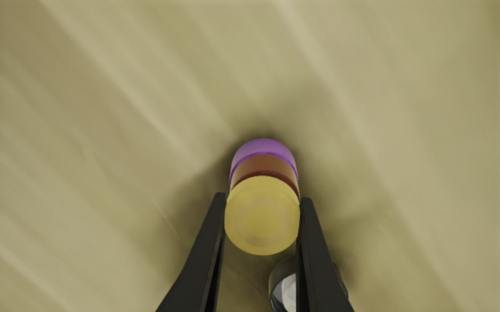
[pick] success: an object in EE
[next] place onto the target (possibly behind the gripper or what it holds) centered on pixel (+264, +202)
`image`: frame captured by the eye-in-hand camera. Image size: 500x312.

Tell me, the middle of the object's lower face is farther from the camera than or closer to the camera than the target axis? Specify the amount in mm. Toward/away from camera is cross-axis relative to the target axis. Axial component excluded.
0.6 mm farther
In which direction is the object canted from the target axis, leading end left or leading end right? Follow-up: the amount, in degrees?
1° right
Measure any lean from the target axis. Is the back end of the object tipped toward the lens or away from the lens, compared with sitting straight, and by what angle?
Toward the lens, 5°
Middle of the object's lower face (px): (262, 209)
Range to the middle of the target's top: 14.0 cm
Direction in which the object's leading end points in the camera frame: [0.05, -0.32, 0.95]
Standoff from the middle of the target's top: 4.3 mm
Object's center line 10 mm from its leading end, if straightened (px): (262, 224)
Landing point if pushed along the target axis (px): (262, 204)
